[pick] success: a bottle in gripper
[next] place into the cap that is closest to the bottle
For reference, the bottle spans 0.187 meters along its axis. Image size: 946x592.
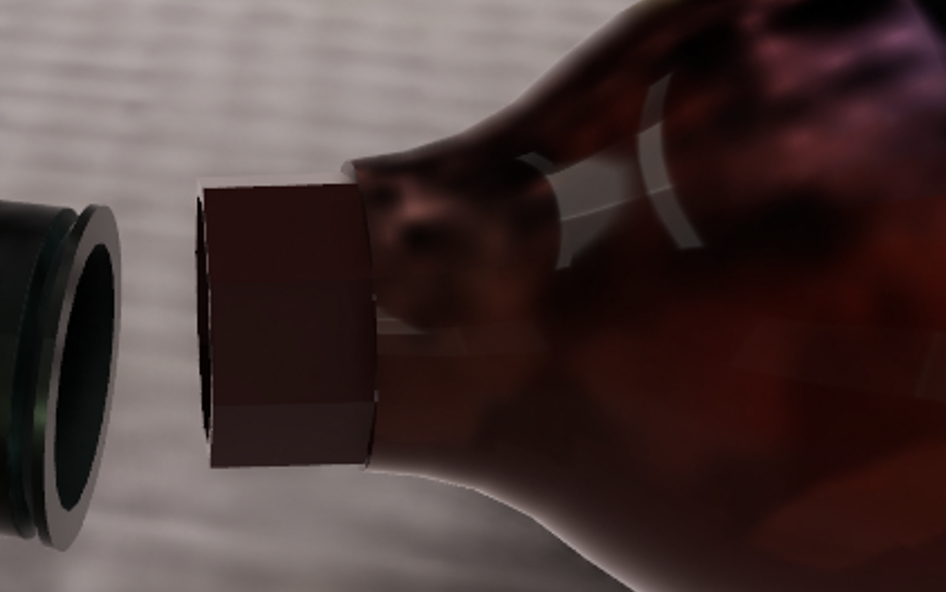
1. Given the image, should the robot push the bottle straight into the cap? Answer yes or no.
No. Tilt the bottle's tail end 9° down in the image and 9° toward the camera, pivoting on its leading end. Shift the bottle 5.8 mm down in the image and 6.5 mm away from the camera. Then push it straight in.
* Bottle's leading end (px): (202, 319)
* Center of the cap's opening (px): (86, 375)
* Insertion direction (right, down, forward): [-0.97, -0.10, 0.20]
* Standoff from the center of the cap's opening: 10.1 mm
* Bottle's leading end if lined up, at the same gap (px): (203, 390)
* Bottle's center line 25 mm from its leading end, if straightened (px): (519, 357)
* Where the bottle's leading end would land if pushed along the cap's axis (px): (80, 304)
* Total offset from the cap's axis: 8.8 mm
